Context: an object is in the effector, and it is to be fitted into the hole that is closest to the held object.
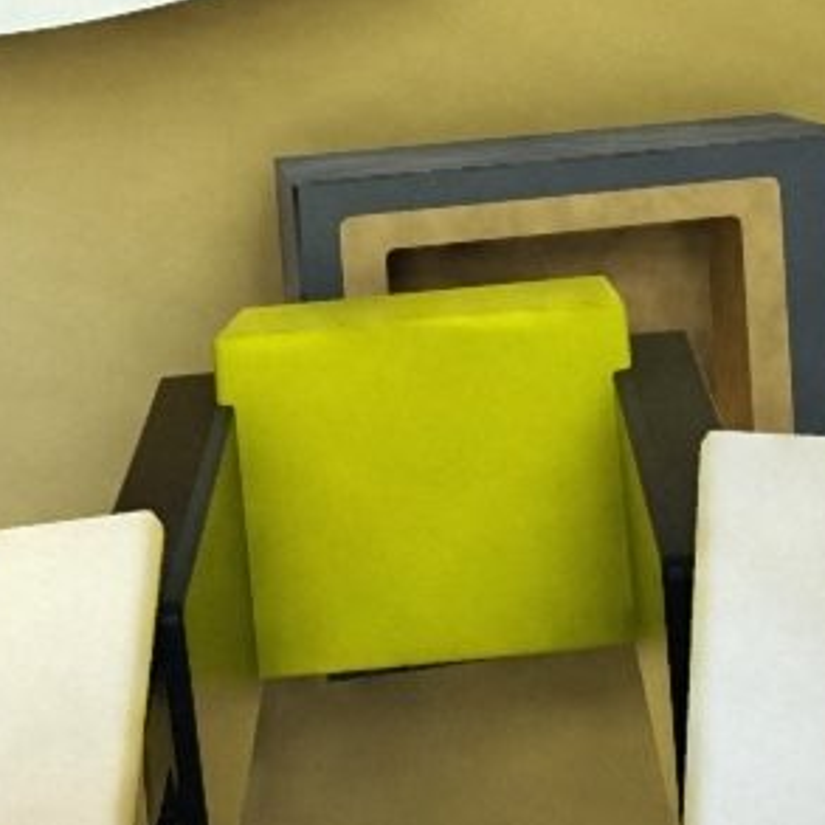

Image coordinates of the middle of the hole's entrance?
[576, 381]
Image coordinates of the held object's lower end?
[437, 444]
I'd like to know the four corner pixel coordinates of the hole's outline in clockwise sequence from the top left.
[384, 249], [741, 214], [758, 508], [406, 553]
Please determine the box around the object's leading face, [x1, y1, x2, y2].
[238, 273, 636, 615]
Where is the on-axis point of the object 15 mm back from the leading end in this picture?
[434, 484]
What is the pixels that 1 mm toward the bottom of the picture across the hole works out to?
11.2
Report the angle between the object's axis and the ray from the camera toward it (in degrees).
12°
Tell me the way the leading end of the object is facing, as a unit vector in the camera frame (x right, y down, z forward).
[0.00, 0.02, 1.00]
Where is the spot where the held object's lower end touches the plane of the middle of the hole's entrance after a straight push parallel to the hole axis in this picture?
[429, 432]
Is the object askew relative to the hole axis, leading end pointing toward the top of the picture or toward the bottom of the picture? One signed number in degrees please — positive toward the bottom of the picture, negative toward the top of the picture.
+4
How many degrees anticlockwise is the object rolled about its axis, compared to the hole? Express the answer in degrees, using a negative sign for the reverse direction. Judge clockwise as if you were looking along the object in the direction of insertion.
+1
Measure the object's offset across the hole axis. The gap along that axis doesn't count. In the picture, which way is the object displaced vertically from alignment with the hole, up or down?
Down
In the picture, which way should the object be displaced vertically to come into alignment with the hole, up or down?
Up
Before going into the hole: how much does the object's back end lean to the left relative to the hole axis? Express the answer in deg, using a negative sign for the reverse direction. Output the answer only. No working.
+10
